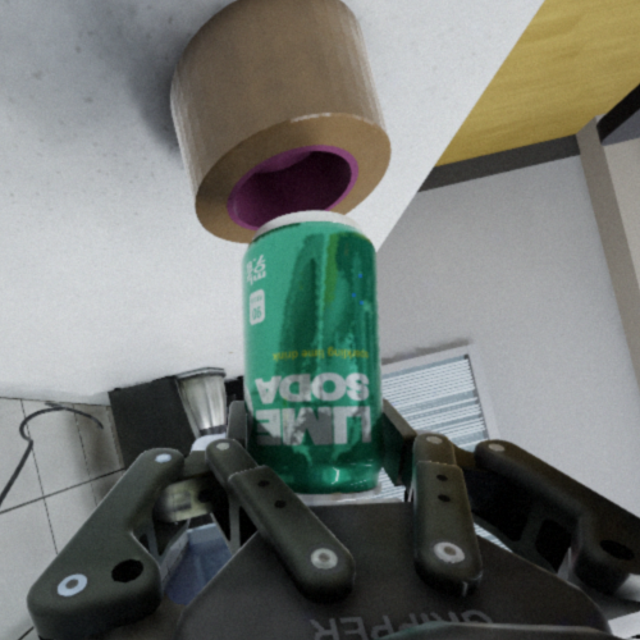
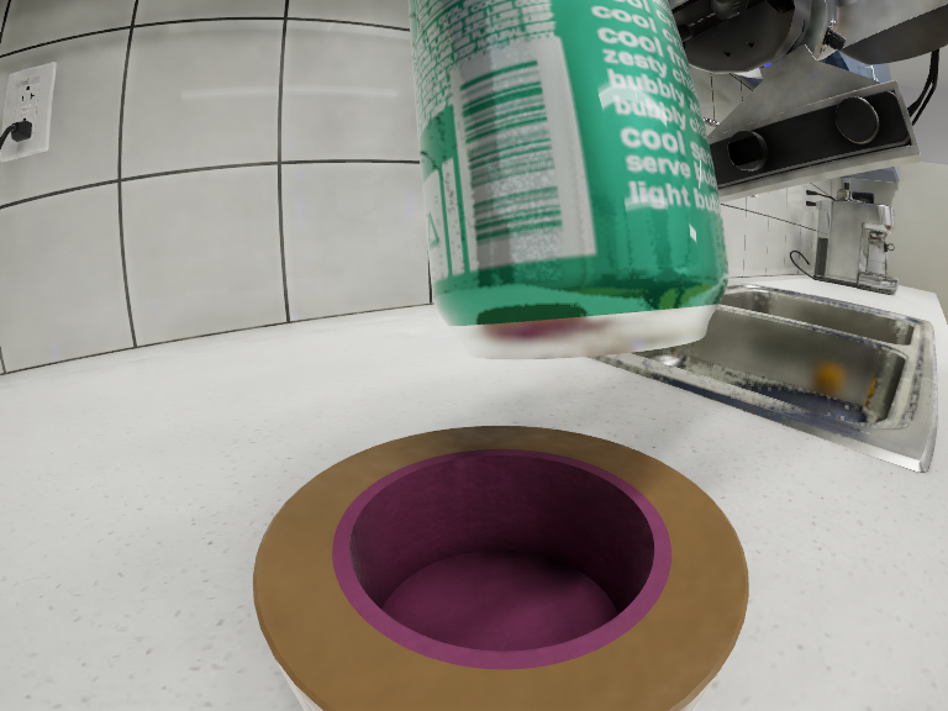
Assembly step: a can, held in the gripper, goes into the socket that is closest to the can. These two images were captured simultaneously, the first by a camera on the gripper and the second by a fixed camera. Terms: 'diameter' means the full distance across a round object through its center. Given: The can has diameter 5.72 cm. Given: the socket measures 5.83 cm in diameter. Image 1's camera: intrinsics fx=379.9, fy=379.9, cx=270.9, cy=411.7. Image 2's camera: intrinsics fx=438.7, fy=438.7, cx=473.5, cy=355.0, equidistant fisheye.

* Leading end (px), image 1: (306, 240)
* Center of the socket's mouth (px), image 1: (292, 195)
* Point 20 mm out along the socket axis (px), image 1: (301, 234)
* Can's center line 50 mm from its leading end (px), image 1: (310, 356)
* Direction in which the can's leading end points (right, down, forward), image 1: [-0.03, -1.00, 0.04]
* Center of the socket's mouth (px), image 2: (502, 528)
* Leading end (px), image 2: (586, 342)
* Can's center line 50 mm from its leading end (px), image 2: (555, 102)
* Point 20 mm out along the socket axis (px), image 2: (504, 437)
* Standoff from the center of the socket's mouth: 3.28 cm
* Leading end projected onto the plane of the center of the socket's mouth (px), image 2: (574, 485)
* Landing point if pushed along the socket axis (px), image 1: (288, 167)
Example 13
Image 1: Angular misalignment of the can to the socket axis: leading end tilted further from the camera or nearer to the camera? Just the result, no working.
Further
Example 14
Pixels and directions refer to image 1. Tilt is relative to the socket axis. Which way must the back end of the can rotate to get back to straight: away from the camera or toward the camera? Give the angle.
Away from the camera, 4°
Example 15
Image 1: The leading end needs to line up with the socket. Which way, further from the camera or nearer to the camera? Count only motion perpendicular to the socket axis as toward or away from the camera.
Further
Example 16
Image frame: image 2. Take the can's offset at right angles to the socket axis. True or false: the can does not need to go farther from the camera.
True
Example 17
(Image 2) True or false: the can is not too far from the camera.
False
